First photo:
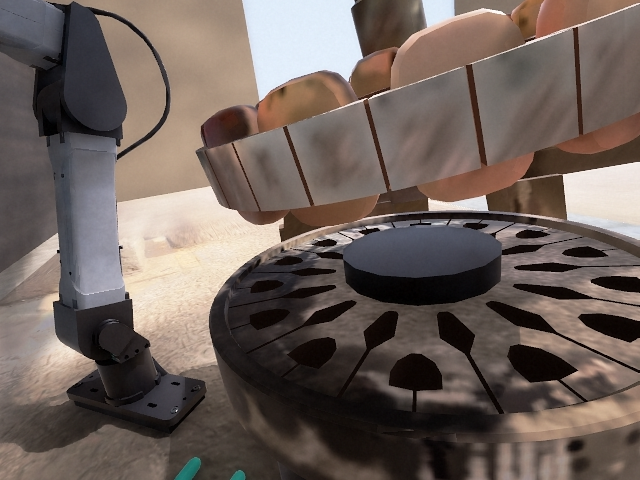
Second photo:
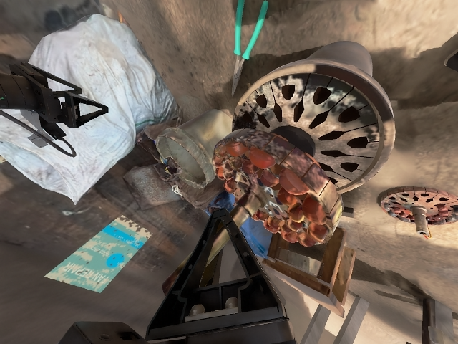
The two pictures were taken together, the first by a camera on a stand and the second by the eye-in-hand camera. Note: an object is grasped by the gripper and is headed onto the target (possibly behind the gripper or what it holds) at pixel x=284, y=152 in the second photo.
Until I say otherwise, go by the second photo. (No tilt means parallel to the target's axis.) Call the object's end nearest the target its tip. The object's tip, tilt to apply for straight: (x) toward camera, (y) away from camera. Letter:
y

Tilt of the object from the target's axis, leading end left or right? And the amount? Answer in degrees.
Right, 9°

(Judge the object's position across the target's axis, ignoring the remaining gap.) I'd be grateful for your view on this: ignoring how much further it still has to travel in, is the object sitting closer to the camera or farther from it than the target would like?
farther

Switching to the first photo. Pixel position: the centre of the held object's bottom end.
(416, 145)

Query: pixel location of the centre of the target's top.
(417, 246)

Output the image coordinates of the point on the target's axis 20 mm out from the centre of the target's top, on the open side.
(414, 196)

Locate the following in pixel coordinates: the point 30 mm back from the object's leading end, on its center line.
(395, 48)

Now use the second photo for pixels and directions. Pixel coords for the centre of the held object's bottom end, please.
(269, 180)

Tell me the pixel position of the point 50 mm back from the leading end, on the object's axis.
(239, 214)

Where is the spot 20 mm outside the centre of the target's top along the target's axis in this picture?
(278, 163)

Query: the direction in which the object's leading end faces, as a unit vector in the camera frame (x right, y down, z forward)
[0.69, -0.62, 0.36]

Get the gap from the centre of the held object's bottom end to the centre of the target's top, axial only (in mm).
39.4 mm

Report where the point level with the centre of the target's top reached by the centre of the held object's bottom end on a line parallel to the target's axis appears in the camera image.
(282, 159)

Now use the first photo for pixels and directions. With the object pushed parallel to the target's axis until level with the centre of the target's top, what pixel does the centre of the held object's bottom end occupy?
(422, 255)

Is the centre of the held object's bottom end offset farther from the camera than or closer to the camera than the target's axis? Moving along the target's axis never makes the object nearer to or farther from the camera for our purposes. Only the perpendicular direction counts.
Closer

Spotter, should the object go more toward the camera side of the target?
No

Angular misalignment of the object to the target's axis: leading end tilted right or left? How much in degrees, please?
Right, 9°

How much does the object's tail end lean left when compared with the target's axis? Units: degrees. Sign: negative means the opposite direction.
9

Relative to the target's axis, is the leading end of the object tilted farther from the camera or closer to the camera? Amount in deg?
Farther, 7°

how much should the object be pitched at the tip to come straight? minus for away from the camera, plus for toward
+7°
